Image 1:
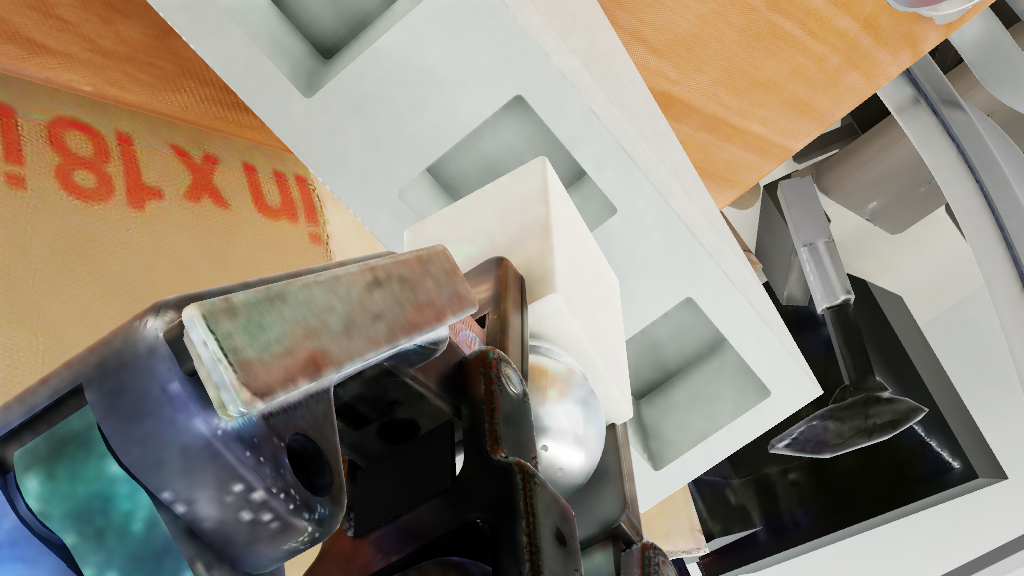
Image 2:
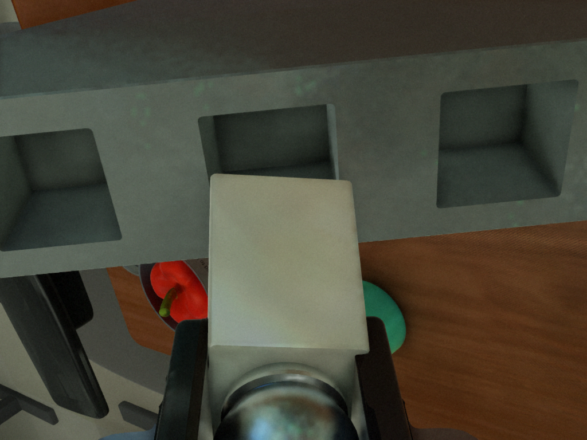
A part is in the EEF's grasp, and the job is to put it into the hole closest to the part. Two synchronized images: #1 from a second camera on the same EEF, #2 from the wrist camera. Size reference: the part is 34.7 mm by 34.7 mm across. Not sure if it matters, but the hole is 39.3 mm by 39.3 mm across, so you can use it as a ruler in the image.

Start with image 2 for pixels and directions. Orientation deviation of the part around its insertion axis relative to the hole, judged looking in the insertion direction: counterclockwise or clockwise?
clockwise
